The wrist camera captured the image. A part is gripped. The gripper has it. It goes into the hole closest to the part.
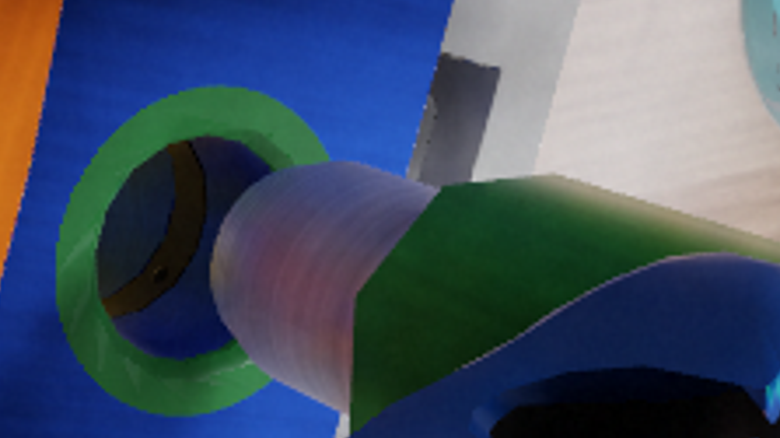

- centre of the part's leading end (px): [291, 259]
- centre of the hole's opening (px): [205, 253]
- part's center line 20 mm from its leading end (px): [454, 328]
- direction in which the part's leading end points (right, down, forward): [-0.55, -0.23, 0.80]
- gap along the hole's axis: 12 mm
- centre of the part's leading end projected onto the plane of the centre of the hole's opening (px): [204, 223]
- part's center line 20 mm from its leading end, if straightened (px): [457, 327]
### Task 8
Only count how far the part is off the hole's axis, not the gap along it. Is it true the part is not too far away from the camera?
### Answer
Yes
